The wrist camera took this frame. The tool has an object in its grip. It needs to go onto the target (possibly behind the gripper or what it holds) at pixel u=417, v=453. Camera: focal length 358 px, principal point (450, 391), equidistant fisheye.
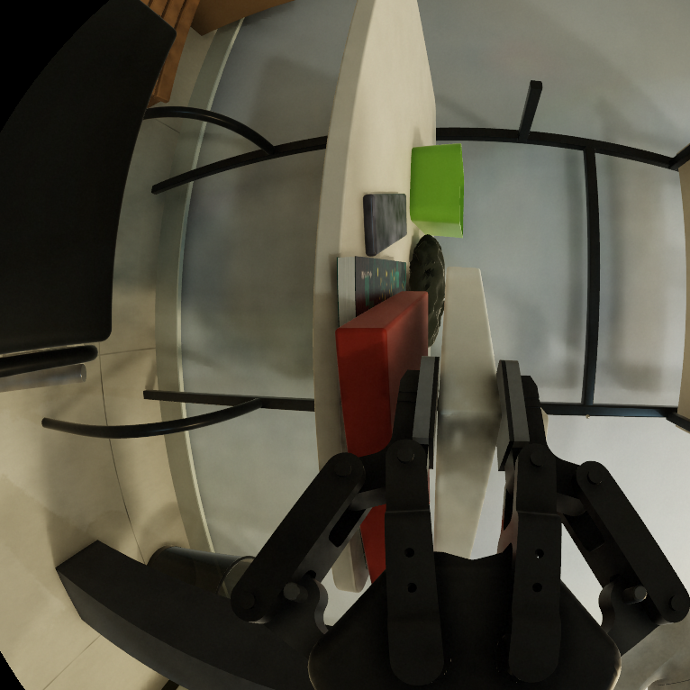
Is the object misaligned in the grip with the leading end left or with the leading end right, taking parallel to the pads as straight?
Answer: left

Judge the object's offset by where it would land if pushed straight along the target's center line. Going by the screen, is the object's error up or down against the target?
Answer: The error is up on the screen.

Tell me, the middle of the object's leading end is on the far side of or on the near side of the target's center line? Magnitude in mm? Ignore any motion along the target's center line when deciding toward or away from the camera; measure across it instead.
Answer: Can't tell exactly from this view: somewhere between 13 mm to the near side and 9 mm to the far side. A closer look or another angle would help.

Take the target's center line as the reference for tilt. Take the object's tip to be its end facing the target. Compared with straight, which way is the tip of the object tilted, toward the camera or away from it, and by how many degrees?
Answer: Toward the camera, 4°

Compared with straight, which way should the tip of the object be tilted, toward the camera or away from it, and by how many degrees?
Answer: Away from the camera, 4°

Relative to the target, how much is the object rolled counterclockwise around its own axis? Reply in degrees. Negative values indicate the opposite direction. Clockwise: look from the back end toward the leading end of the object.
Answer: 18

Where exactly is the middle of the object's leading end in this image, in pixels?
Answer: (438, 445)

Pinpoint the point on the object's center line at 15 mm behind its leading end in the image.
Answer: (460, 446)

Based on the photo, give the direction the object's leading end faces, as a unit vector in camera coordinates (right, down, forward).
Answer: [-1.00, -0.05, -0.02]

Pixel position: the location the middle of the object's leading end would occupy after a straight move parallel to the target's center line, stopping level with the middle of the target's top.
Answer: (416, 444)

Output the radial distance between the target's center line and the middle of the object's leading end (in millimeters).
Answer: 9 mm
